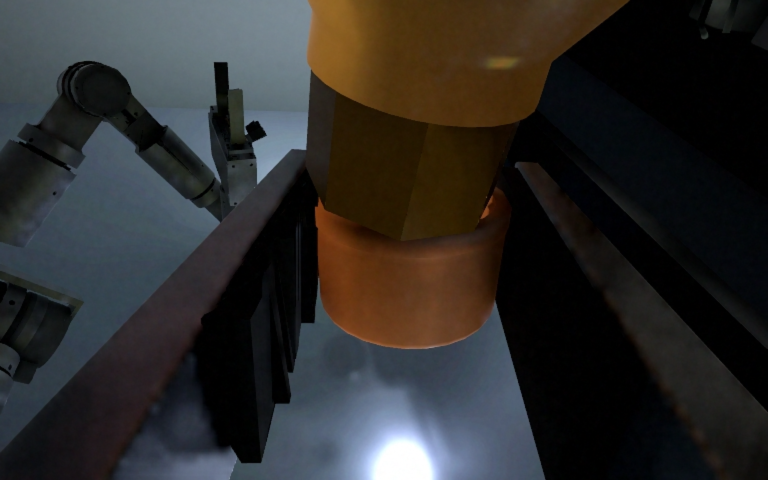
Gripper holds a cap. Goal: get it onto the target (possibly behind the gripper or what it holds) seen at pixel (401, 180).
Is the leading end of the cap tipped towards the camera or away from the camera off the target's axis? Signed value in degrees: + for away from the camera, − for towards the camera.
14
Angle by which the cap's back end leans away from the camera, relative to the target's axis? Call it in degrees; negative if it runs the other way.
-14
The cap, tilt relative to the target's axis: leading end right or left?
Left
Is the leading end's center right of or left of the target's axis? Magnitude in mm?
Right, 2 mm
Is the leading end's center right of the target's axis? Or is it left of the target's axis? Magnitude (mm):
Right, 2 mm
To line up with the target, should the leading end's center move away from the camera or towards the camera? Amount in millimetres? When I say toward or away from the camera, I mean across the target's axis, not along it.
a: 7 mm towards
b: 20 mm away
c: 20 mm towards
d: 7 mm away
a
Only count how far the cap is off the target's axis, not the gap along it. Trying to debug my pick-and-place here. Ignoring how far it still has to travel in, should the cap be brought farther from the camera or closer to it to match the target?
Closer
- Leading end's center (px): [411, 195]
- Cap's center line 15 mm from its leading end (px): [407, 278]
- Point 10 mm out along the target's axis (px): [388, 235]
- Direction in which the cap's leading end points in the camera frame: [0.02, -0.91, -0.42]
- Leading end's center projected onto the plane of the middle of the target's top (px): [420, 157]
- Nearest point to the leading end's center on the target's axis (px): [392, 220]
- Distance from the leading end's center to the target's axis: 8 mm
